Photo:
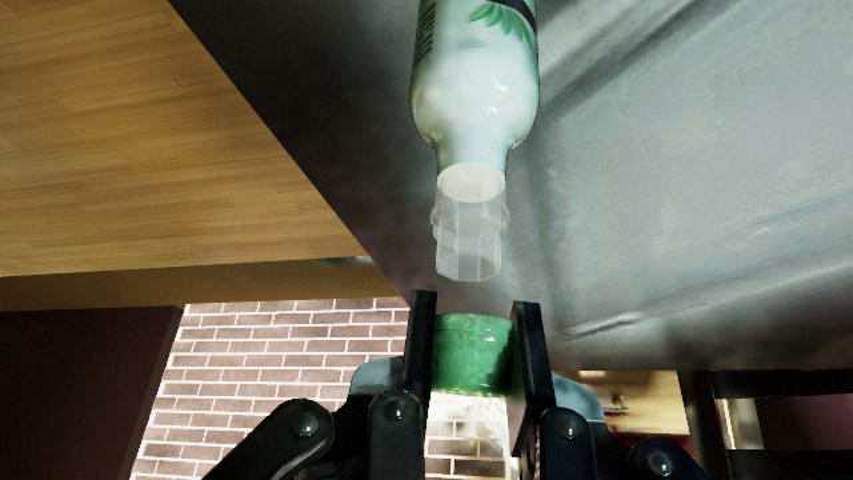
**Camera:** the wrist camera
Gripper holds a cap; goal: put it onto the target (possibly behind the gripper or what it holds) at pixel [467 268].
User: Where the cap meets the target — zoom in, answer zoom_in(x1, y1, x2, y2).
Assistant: zoom_in(380, 220, 590, 430)
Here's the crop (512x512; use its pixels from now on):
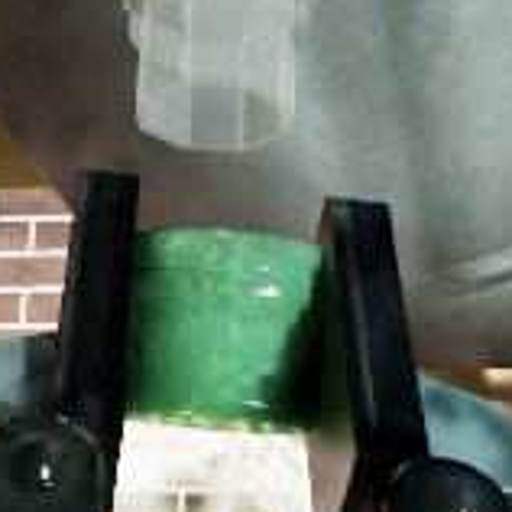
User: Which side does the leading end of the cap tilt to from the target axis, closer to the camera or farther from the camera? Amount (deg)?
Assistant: 10° closer
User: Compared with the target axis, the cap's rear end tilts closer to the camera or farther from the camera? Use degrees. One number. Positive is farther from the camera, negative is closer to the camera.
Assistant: 10
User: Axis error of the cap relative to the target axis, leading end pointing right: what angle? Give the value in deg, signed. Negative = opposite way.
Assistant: 1
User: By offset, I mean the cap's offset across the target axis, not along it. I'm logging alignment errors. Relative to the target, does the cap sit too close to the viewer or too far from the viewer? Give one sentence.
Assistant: It sits too close to the viewer.
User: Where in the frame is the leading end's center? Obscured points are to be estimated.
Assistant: (223, 250)
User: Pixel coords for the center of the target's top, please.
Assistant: (214, 117)
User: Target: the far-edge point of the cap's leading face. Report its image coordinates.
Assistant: (222, 268)
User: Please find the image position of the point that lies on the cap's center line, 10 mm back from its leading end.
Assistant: (218, 336)
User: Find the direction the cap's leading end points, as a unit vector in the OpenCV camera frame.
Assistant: [0.08, -0.94, 0.32]
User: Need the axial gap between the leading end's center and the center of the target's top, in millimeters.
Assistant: 18
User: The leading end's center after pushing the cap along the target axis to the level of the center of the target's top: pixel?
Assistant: (227, 109)
